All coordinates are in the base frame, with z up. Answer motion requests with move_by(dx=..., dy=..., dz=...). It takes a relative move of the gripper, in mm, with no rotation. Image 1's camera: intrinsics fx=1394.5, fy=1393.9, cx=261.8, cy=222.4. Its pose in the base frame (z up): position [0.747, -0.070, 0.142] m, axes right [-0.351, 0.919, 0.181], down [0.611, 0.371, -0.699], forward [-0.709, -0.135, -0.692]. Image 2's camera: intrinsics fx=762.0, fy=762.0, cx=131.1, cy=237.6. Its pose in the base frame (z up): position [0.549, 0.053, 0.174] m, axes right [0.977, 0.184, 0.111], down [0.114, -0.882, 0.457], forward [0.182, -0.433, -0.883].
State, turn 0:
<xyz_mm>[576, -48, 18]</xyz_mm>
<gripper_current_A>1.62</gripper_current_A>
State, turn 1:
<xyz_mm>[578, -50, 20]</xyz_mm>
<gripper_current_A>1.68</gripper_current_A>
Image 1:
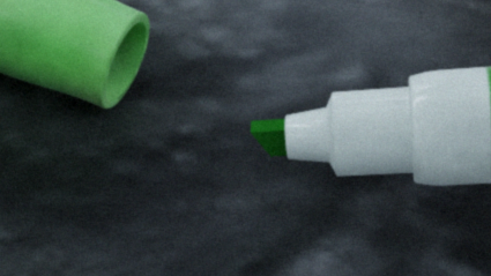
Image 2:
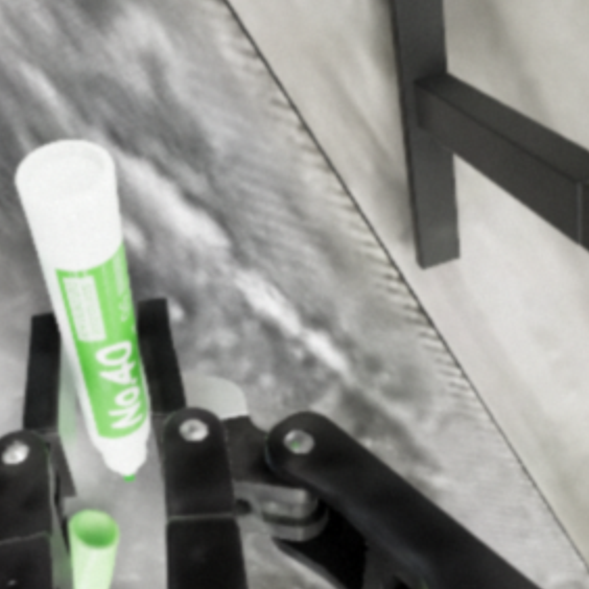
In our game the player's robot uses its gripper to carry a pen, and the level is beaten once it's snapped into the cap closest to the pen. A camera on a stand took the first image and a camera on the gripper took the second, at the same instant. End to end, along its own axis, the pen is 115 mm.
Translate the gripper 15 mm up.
move_by(dx=0, dy=0, dz=15)
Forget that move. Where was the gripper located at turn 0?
[576, -48, 18]
